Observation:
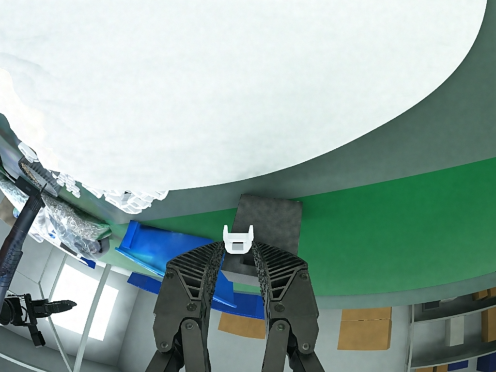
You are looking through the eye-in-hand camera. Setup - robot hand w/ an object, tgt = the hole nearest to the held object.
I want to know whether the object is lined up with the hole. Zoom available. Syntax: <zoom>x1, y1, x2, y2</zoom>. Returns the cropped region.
<zoom>180, 180, 310, 310</zoom>
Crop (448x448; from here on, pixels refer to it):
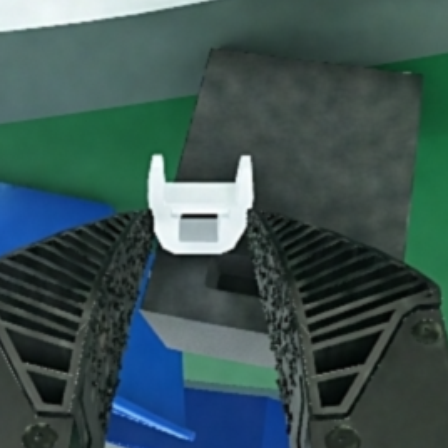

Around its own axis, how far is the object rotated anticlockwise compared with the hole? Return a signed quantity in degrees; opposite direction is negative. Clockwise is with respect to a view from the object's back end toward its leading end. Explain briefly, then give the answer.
Across its leading end, its midline runs from (167, 243) to (227, 243)
Matched to the hole, that would run from (168, 236) to (227, 249)
So it's rolled about 15° anticlockwise
So: 15

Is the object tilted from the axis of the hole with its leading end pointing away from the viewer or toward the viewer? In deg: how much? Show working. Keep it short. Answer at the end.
If it were straight, the object would be seen about 22° from end-on
It's seen about 33° from end-on
Its back end leans 33 - 22 = 11° away from the viewer, so its leading end points toward the viewer
So: Toward, 11 degrees

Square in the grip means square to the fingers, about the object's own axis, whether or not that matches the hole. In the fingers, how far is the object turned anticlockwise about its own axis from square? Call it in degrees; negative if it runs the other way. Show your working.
Across its leading end, its midline runs from (167, 243) to (227, 243)
Square in the fingers, that would run from (167, 242) to (227, 244)
So it's rolled about 2° anticlockwise
So: 2

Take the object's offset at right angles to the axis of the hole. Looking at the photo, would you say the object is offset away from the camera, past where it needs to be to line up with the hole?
Yes

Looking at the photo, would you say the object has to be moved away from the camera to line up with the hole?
No

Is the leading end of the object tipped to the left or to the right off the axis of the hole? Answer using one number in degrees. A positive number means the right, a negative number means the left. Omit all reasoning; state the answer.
-12

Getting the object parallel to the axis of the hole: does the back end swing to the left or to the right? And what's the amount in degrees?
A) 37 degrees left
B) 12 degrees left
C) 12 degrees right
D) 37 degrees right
B

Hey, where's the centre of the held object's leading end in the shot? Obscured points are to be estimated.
(197, 243)

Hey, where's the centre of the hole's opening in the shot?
(259, 277)

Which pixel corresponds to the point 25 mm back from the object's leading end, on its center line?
(201, 180)

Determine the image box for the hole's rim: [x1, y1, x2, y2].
[203, 250, 315, 305]

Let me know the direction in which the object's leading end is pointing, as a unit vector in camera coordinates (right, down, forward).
[-0.07, 0.76, 0.64]

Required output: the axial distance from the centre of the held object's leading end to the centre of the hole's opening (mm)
1.8 mm

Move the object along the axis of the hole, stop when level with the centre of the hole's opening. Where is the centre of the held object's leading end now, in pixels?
(198, 245)

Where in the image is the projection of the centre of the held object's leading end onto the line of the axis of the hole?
(259, 275)

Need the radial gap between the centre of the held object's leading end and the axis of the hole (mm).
17.1 mm
